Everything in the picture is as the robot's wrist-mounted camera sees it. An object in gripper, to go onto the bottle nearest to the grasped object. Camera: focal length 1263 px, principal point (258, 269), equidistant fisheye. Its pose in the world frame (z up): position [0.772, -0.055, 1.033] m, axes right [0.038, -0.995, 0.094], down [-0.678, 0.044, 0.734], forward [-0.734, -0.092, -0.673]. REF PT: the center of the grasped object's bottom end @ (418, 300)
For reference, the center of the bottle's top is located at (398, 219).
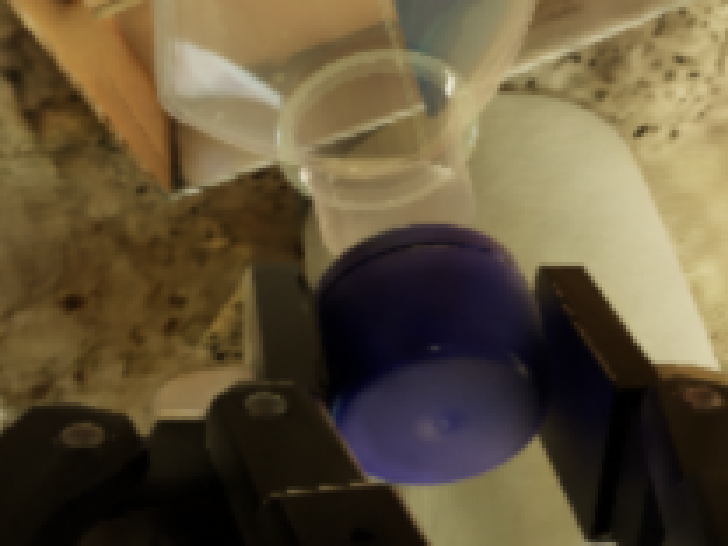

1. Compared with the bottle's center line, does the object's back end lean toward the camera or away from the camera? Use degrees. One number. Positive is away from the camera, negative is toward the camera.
-4.0
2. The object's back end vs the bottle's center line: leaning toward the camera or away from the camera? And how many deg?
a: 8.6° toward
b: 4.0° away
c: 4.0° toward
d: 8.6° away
c
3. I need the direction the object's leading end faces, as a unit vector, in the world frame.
[-0.06, -0.05, -1.00]
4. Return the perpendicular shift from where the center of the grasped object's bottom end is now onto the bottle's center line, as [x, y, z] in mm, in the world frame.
[0.1, 0.1, 0.0]
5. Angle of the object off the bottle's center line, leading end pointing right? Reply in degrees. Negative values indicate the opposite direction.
+1.9
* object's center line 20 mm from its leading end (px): (439, 413)
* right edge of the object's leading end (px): (525, 277)
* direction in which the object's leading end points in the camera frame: [-0.05, -0.69, 0.72]
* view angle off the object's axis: 46.4°
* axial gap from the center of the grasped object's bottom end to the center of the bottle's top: 15.4 mm
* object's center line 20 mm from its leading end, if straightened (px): (445, 419)
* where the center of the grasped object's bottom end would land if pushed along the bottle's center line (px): (399, 220)
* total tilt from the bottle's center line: 4.4°
